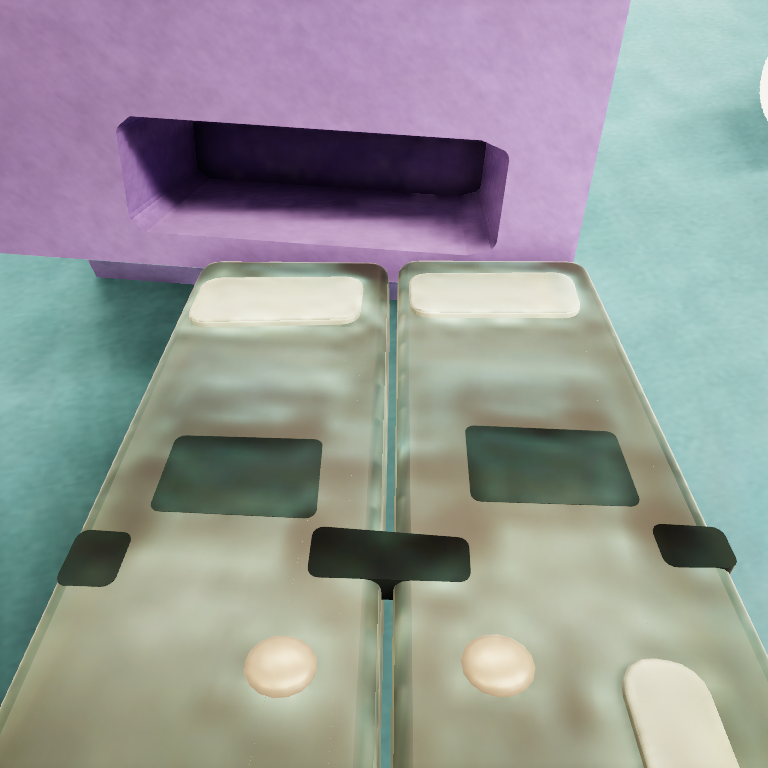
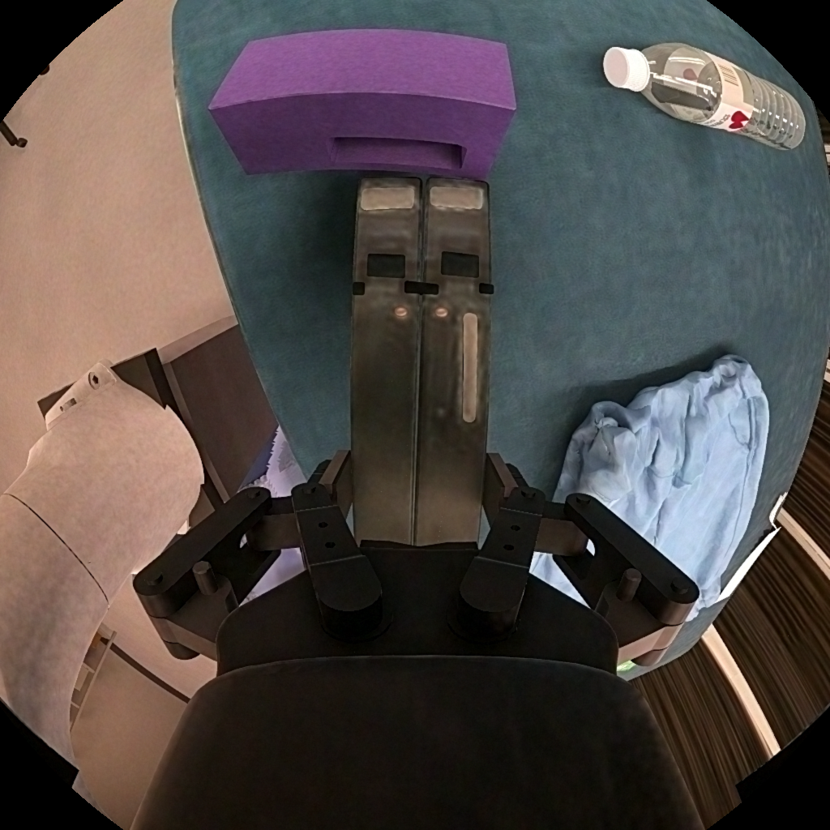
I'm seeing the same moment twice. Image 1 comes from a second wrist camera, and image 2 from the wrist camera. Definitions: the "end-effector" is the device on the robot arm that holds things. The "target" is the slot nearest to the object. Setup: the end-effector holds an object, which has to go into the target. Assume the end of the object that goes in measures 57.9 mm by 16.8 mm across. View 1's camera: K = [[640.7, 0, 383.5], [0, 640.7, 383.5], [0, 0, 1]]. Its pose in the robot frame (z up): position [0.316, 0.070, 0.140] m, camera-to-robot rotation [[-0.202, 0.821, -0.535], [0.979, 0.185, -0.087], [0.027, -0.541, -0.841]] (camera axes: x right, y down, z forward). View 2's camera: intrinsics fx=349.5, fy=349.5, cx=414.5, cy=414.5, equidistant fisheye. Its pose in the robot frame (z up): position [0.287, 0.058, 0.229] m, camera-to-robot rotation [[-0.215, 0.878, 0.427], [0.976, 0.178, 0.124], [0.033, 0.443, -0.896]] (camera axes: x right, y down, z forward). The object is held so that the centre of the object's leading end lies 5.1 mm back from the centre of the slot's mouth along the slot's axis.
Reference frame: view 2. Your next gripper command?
Swing the object's back end 3 degrees left and 8 degrees towards the camera, pivoting on its leading end. Twist it 4 degrees clockwise, as seen from its back end. Move the object 14 mm left and 15 mm towards the camera. Then push it straight in.
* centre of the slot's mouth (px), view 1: [311, 189]
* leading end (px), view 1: [392, 299]
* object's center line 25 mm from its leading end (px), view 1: [390, 403]
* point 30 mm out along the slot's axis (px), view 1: [270, 257]
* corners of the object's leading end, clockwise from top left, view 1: [207, 257], [580, 256], [564, 337], [223, 337]
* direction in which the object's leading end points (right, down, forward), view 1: [0.02, -0.64, 0.77]
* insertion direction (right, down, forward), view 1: [0.06, -0.52, 0.85]
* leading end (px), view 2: [424, 182]
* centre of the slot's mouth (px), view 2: [395, 151]
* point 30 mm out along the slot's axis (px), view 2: [388, 205]
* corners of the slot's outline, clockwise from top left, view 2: [324, 137], [468, 146], [460, 170], [330, 162]
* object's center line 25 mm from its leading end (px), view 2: [422, 230]
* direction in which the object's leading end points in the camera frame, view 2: [0.03, -0.99, -0.15]
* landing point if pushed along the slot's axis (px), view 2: [424, 174]
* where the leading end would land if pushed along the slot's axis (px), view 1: [394, 286]

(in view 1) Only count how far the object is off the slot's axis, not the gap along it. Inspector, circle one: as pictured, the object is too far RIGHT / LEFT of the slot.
Right

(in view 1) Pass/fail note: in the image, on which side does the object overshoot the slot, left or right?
Right

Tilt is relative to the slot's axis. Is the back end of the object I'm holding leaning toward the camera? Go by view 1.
No.

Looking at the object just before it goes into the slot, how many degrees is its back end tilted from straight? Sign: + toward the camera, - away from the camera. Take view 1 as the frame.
-7°
